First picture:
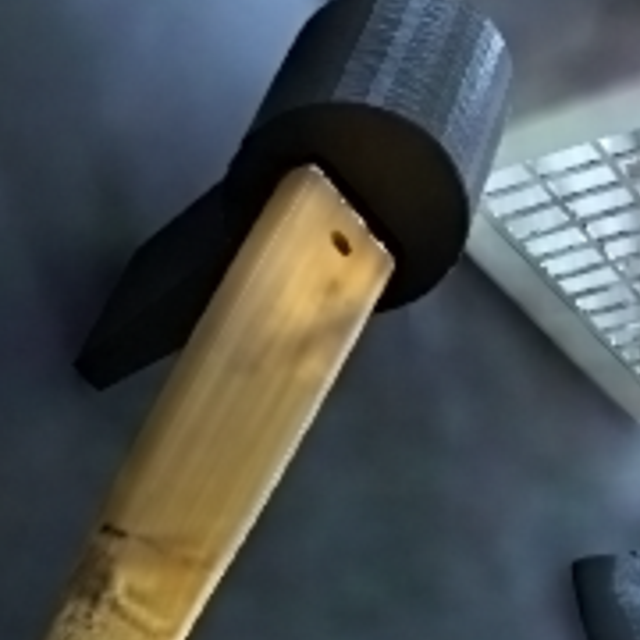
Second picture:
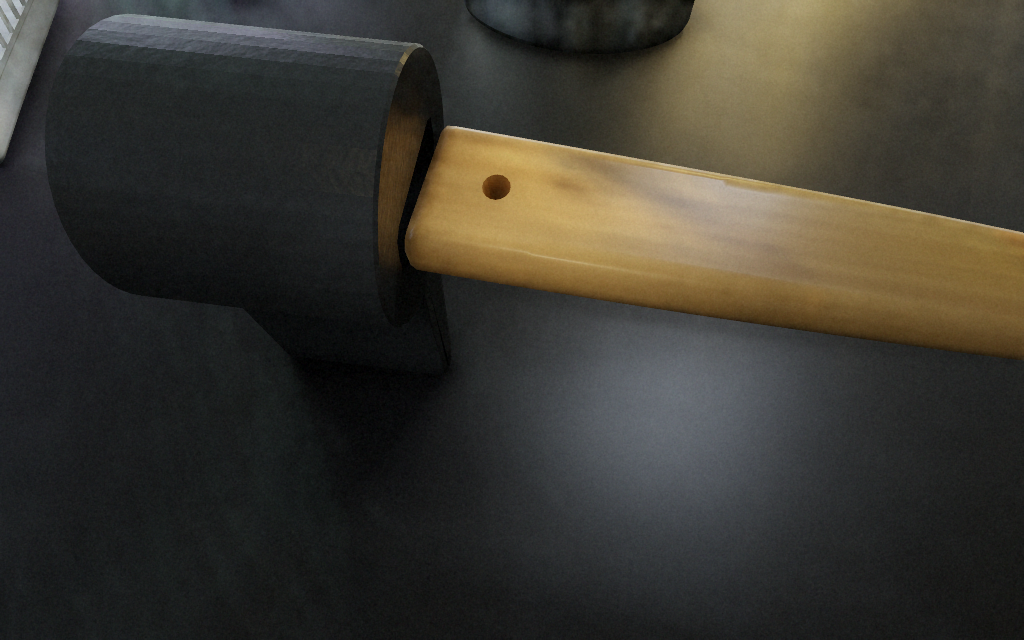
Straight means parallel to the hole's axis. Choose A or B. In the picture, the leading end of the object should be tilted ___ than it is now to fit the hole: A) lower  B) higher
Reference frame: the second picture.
A

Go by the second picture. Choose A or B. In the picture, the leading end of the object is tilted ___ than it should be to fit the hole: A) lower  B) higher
B

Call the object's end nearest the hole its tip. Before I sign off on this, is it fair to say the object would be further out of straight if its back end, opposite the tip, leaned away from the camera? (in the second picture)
No

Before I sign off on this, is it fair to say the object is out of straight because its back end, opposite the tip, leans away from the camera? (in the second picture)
No

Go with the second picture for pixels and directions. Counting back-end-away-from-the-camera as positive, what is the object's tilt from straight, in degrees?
-5 degrees
